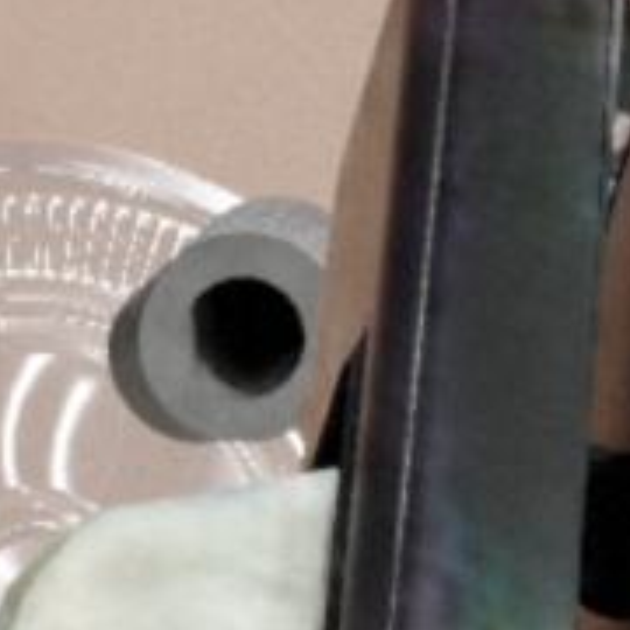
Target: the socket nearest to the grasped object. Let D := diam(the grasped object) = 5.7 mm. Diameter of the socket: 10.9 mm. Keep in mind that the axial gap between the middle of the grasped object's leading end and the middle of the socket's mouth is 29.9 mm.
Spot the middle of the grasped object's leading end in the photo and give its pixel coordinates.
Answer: [331, 420]
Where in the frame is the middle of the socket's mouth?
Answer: [242, 338]
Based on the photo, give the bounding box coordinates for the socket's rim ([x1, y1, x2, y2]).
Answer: [181, 277, 304, 399]
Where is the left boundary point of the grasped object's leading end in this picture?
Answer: [295, 421]
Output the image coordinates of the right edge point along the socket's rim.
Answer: [304, 338]
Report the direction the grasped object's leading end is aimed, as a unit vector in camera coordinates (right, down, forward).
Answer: [-0.14, 0.11, 0.98]
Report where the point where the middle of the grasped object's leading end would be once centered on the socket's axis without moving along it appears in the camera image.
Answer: [215, 379]
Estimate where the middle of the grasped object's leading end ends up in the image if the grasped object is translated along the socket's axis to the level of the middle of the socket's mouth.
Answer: [348, 376]
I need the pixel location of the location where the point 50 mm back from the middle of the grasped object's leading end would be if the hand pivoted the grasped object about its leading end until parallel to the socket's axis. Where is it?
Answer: [293, 518]
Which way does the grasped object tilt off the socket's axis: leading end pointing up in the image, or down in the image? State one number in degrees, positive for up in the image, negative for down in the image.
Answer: -6
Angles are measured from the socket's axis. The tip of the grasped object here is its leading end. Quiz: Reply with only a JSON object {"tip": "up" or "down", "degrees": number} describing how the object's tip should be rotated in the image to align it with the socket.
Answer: {"tip": "up", "degrees": 6}
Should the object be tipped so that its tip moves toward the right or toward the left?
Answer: Its tip should move toward the right.
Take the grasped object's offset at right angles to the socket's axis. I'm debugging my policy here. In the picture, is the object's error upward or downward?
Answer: Downward
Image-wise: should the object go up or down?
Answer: Up
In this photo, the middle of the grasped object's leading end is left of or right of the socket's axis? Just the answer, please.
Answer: Right
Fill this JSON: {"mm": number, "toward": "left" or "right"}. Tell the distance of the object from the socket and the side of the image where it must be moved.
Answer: {"mm": 9, "toward": "left"}
